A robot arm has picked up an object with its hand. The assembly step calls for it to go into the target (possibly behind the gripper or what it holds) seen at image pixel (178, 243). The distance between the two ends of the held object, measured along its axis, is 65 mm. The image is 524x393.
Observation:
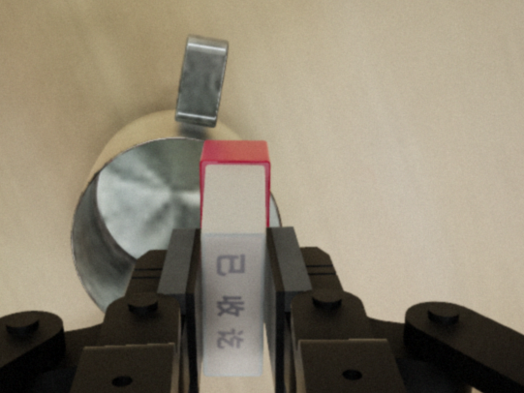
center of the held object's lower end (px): (235, 204)
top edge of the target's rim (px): (175, 139)
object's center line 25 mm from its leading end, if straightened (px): (243, 223)
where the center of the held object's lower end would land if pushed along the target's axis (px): (234, 202)

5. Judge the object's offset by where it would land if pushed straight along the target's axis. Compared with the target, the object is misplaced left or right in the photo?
Right

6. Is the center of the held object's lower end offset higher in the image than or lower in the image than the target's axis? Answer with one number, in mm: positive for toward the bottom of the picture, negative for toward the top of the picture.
-12

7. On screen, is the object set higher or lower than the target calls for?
higher

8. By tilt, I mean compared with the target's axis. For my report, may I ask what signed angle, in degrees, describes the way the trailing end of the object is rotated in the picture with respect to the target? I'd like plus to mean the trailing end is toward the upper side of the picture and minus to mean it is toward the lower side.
-8°

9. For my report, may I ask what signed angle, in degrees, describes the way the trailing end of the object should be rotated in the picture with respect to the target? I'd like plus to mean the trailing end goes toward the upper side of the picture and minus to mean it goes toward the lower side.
+8°

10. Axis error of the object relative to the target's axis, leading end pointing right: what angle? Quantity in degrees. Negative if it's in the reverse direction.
+5

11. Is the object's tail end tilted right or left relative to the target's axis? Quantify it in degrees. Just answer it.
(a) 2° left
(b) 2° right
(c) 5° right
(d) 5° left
d
